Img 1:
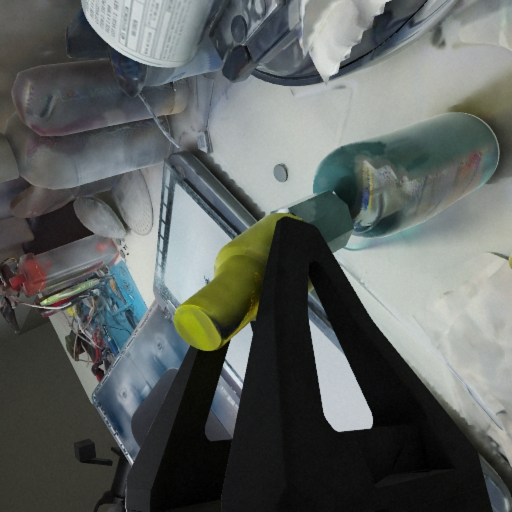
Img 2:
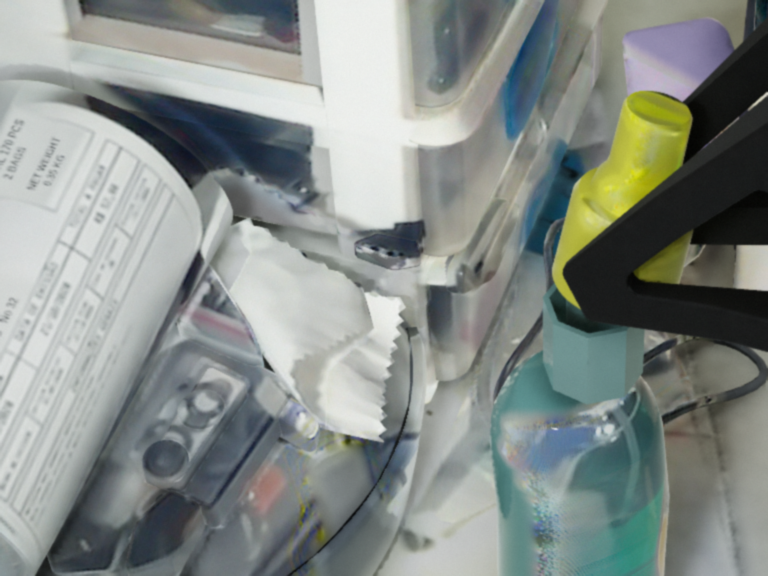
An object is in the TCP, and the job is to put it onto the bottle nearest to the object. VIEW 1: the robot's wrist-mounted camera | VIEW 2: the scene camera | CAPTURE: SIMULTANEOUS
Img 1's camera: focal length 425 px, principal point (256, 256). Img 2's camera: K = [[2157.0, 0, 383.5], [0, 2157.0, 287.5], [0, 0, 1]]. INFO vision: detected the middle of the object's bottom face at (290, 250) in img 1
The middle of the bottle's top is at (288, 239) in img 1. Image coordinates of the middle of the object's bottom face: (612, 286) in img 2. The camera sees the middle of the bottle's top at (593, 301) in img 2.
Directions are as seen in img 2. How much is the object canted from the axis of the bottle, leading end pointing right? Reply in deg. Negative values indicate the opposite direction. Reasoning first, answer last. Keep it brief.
Leading end at (612, 286)
30 mm back along its center line: (641, 179)
If it were straight, that would be at (615, 189)
The difference has a component of 25.6 px right
At about 4.54 px/mm, that's 25.6 / 4.54 = 5.6 mm
Its tail end leans asin(5.6 / 30) = 11° that way, so its leading end points left
Final answer: -11
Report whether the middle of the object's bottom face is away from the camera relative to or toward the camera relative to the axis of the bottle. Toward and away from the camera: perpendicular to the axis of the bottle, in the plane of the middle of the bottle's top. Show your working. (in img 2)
Img 2: leading end at (612, 286), bottle at (593, 301)
Img 1: leading end at (290, 250), bottle at (288, 239)
Let g be the gap along the axis, d the offset away from img 2's camera, and s the offset to the right in img 2
s ≈ 4.3 mm
In img 2 it looks 3.6 mm out along the axis: 0.71 g + 0.7 d = 3.6
In img 1 it looks 0.9 mm out along the axis: 0.78 g - 0.61 d - 0.16 s = 0.9
Solving: g = 3.4 mm, d = 1.7 mm
Final answer: Away
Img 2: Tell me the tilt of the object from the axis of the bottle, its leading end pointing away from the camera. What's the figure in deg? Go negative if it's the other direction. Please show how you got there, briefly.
If it were straight, the object would be seen about 46° from end-on
It's seen about 55° from end-on
Its tail end leans 55 - 46 = 9° away from the camera, so its leading end points toward the camera
Final answer: -9
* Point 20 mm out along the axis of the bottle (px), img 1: (245, 260)
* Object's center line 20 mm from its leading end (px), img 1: (258, 278)
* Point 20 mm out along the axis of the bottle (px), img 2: (595, 238)
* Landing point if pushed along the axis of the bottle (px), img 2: (612, 296)
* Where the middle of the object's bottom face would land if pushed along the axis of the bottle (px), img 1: (297, 246)
